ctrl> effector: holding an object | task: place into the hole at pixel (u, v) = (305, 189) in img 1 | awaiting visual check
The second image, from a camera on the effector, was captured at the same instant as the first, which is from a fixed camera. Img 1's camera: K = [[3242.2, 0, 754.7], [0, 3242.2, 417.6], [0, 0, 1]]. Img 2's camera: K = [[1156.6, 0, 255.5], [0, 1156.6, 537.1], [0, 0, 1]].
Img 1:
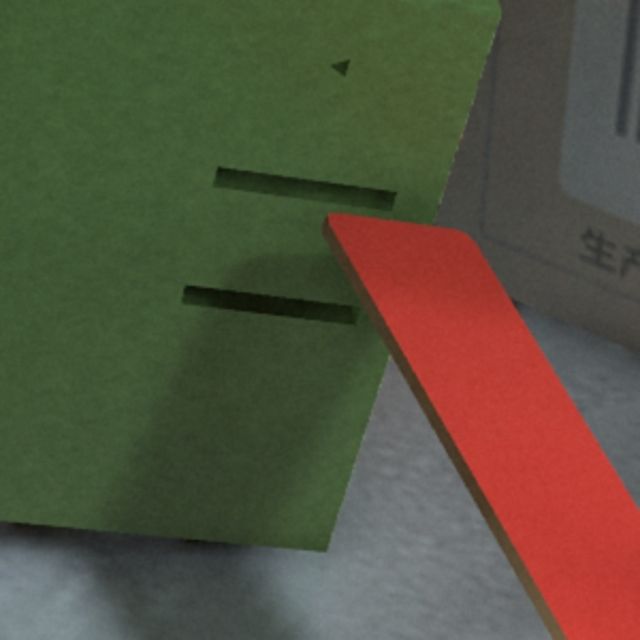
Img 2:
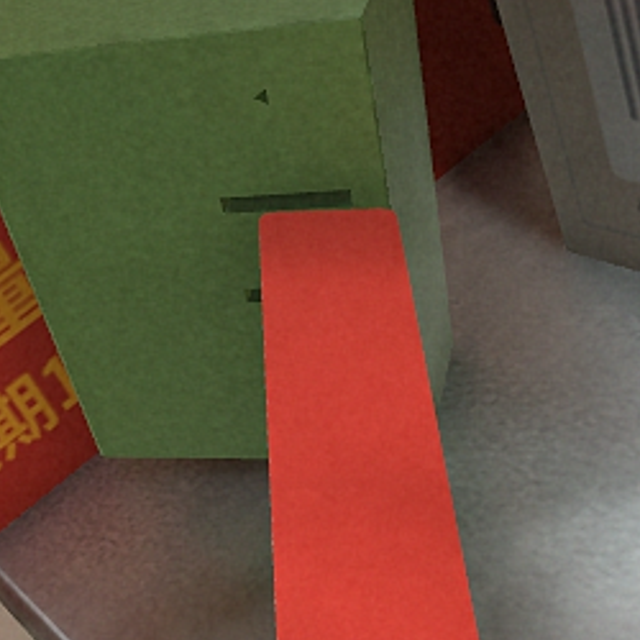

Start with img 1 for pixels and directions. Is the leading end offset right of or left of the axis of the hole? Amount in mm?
Right, 8.4 mm
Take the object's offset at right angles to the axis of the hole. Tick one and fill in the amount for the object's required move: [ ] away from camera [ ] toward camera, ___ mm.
Toward camera, 1.4 mm
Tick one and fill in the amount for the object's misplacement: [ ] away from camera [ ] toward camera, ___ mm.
Away from camera, 1.4 mm
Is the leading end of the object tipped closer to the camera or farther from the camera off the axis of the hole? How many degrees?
Closer, 8 deg
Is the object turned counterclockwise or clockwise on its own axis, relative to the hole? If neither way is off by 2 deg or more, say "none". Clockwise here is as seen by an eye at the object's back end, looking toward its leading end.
Clockwise
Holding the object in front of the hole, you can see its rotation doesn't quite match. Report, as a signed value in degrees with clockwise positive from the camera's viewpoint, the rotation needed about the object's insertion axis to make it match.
-11 degrees
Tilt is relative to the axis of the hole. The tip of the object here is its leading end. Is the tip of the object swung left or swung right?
It's swung left.
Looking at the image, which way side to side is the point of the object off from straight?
Left
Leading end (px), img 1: [393, 226]
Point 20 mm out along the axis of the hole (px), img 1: [327, 302]
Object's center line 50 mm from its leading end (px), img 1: [585, 551]
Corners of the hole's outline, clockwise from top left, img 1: [217, 166], [397, 192], [391, 211], [212, 186]
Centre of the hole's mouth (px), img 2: [285, 202]
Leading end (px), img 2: [326, 215]
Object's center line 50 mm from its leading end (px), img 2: [356, 465]
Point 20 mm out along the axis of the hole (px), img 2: [251, 282]
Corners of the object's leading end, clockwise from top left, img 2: [259, 212], [394, 208], [393, 218], [259, 223]
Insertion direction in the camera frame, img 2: [0.24, -0.73, 0.64]
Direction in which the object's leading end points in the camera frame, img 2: [-0.02, -0.73, 0.68]
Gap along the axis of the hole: 7.7 mm
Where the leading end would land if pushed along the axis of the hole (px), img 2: [337, 185]
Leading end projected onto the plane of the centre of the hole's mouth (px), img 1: [383, 184]
